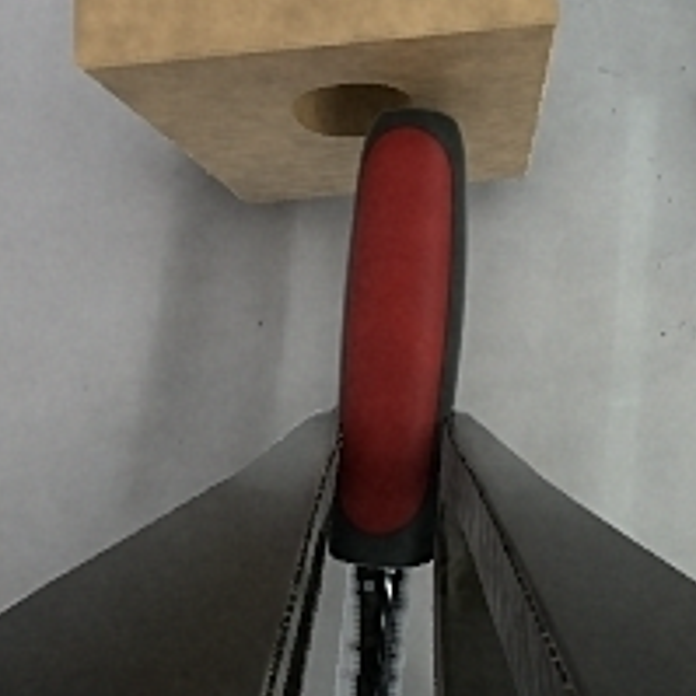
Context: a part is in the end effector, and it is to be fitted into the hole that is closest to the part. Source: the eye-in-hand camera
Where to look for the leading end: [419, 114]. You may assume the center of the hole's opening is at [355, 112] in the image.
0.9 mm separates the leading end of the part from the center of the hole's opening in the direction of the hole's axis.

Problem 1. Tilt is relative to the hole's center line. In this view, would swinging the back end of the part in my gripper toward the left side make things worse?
Yes

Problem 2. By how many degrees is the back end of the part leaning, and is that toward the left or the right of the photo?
10°, toward the left.
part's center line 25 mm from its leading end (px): [404, 265]
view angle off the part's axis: 66°
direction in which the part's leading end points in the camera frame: [0.08, -0.98, 0.17]
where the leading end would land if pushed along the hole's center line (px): [418, 108]
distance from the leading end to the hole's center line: 10 mm
